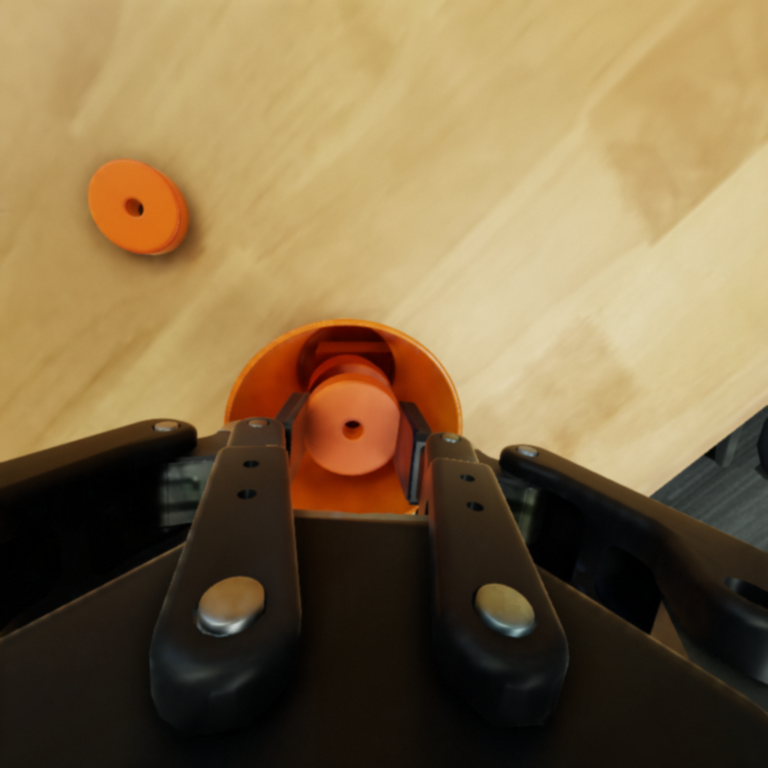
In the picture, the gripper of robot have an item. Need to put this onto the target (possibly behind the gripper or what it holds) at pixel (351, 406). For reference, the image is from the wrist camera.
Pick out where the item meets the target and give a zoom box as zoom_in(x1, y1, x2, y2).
zoom_in(280, 320, 430, 470)
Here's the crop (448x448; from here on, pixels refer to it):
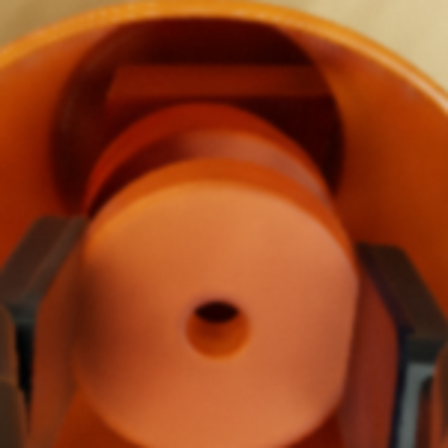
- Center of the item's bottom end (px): (217, 296)
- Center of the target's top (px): (212, 257)
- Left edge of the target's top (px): (76, 265)
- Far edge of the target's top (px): (219, 376)
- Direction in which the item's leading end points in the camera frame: [-0.09, -0.30, 0.95]
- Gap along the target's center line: 12.7 mm
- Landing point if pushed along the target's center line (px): (214, 258)
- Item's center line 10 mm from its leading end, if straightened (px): (219, 331)

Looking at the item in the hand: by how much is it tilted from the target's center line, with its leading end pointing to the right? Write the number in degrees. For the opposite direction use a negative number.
1
